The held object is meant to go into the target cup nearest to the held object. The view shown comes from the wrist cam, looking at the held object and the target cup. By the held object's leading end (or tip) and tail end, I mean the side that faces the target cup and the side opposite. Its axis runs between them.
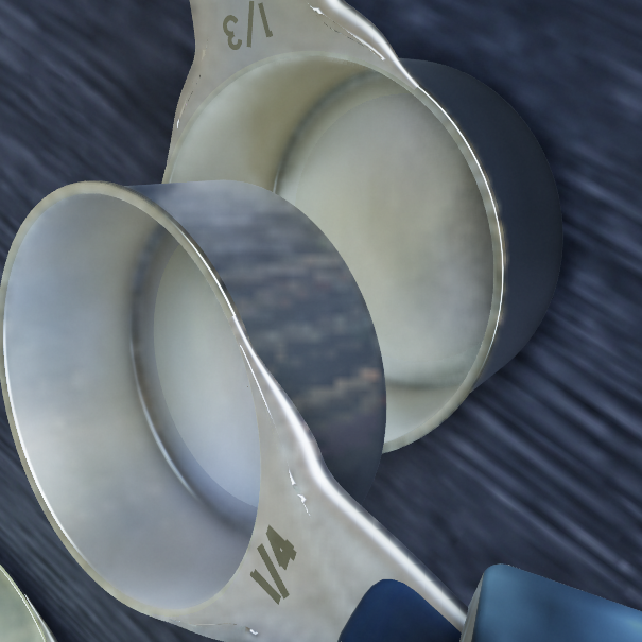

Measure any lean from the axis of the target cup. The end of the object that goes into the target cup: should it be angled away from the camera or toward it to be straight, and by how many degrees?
Away from the camera, 9°
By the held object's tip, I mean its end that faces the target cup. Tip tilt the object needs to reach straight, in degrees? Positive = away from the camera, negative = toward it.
+9°
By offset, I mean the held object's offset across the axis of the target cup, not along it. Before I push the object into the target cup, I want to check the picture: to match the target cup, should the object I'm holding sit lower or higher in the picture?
higher
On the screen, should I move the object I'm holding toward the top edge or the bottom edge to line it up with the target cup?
top
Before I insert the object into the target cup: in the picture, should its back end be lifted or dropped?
Dropped
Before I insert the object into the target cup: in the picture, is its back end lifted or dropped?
Lifted
